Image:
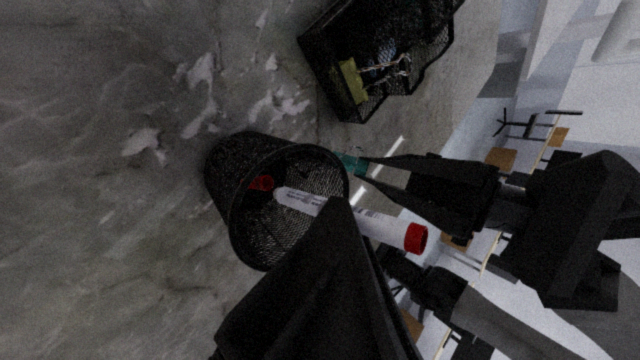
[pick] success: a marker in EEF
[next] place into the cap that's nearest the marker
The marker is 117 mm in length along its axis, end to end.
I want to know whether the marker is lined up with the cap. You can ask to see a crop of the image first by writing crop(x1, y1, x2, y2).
crop(230, 150, 330, 250)
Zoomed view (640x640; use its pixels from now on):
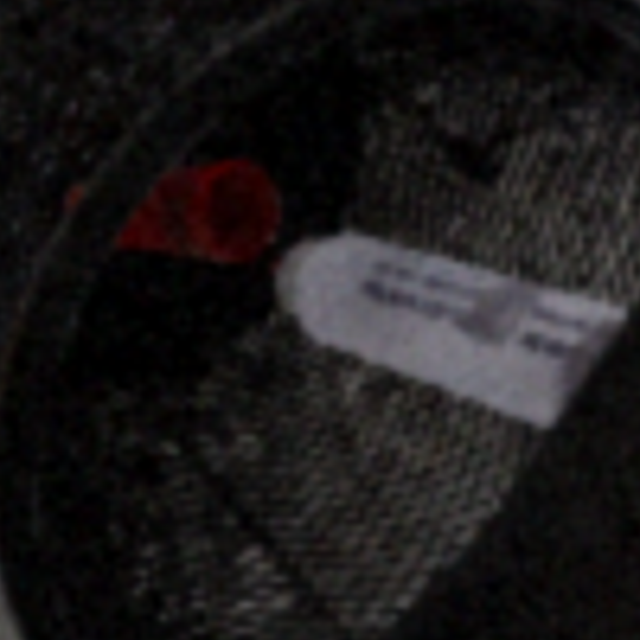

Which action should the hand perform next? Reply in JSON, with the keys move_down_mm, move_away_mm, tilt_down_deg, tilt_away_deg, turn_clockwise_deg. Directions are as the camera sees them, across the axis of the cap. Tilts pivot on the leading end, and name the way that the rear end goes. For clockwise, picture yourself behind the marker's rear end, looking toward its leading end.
{"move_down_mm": -7.5, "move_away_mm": 4.8, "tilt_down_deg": -10, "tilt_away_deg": 11, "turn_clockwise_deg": 0}
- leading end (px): (272, 266)
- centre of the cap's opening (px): (243, 210)
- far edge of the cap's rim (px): (277, 211)
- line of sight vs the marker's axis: 35 degrees
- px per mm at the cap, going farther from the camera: 5.4
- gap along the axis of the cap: 10.5 mm
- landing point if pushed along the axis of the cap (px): (217, 265)
